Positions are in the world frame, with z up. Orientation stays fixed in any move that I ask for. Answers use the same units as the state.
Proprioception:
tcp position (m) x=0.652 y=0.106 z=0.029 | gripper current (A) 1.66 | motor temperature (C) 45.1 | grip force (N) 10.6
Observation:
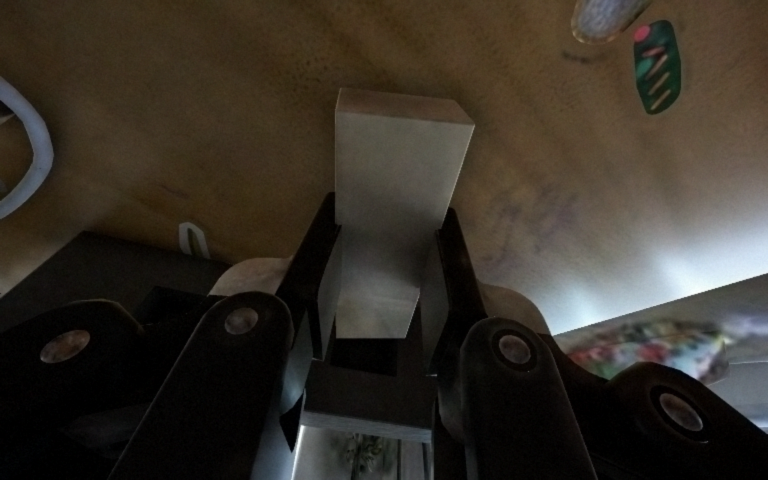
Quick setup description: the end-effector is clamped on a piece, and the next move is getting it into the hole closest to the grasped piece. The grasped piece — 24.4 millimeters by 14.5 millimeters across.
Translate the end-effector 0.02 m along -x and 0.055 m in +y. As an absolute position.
x=0.632 y=0.161 z=0.029
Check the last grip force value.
10.6 N
